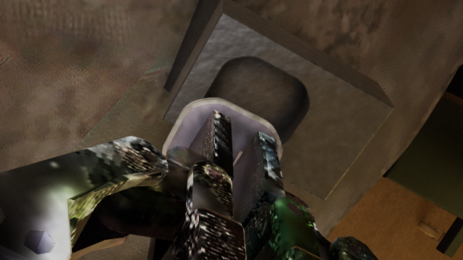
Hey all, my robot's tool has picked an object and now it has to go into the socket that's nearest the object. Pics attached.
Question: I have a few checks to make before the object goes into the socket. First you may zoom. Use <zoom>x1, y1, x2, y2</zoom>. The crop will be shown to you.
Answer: <zoom>100, 0, 360, 260</zoom>
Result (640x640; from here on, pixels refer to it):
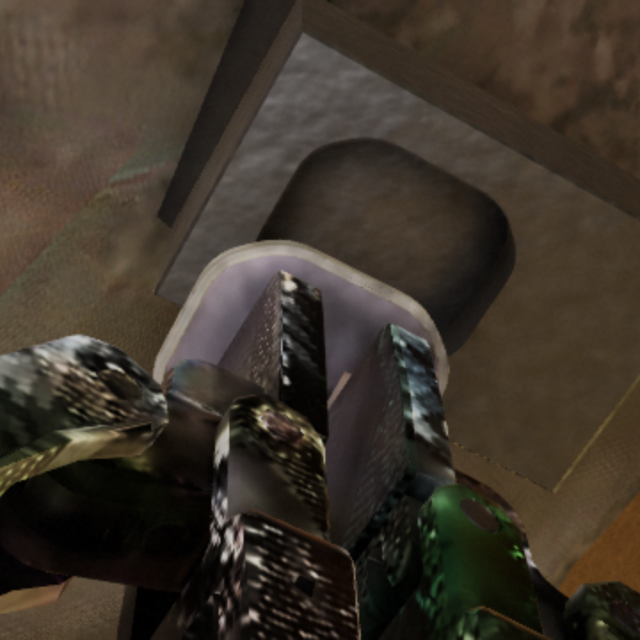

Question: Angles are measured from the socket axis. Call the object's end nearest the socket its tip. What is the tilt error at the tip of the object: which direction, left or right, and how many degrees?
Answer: Left, 6°

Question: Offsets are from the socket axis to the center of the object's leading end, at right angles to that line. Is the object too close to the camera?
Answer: No.

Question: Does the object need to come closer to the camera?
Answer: Yes.

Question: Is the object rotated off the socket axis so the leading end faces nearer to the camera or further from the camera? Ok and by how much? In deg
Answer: Further, 5°

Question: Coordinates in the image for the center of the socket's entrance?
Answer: [384, 256]

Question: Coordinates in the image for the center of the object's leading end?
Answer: [300, 370]

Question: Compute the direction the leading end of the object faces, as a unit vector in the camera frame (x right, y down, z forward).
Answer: [-0.11, -0.33, 0.94]

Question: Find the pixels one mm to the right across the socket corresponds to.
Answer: 5.8

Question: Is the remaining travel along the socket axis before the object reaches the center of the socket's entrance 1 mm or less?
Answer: No

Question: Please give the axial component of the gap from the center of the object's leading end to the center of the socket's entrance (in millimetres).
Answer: 38.4 mm

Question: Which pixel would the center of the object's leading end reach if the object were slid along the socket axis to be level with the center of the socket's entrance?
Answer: [303, 268]
